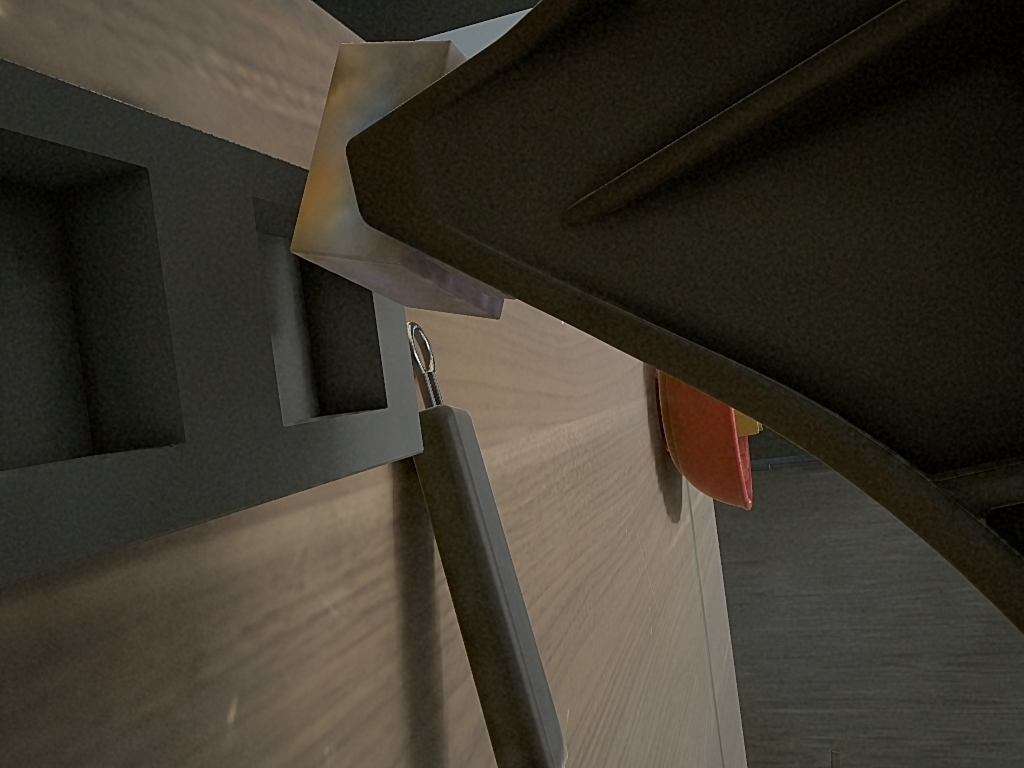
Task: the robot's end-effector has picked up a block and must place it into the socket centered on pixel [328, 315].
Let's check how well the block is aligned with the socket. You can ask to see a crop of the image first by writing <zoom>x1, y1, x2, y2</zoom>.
<zoom>0, 0, 590, 590</zoom>
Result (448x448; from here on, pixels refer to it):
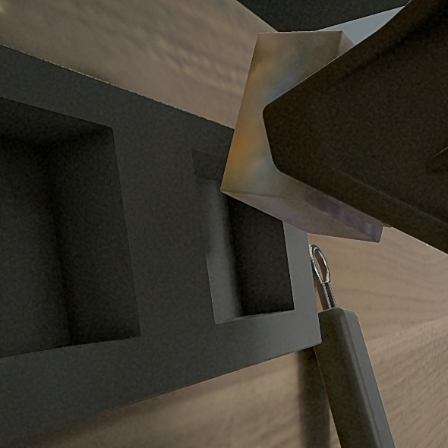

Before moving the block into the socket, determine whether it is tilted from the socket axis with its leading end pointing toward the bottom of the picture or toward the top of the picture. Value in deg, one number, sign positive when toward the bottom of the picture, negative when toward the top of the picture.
-14

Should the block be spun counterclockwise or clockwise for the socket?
Counterclockwise

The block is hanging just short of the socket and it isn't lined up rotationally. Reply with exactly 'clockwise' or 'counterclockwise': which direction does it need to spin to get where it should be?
counterclockwise

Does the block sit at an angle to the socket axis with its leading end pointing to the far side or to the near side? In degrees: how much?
far side, 12°

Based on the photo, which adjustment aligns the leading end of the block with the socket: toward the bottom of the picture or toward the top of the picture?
down

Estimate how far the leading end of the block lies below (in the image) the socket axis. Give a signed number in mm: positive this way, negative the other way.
-18

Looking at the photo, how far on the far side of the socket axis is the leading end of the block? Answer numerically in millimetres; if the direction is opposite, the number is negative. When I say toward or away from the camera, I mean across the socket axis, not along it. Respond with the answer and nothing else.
6

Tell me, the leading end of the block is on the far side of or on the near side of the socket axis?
far side

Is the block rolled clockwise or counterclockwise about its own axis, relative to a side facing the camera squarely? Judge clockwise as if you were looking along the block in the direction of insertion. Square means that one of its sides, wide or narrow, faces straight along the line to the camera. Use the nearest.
clockwise

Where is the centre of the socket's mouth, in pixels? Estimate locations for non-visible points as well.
(249, 239)

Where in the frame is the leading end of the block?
(285, 142)

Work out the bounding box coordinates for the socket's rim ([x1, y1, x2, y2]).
[191, 148, 294, 324]

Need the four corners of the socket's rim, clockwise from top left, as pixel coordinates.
(191, 148), (276, 172), (294, 309), (215, 324)

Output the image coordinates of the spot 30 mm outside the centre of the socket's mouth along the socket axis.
(379, 216)

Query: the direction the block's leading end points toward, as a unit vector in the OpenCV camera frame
[-0.89, -0.16, 0.43]

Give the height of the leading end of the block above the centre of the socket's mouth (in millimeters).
11 mm

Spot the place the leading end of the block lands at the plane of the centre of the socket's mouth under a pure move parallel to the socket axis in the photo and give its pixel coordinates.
(241, 152)

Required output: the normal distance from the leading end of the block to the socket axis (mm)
19 mm

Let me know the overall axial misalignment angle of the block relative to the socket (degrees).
18°
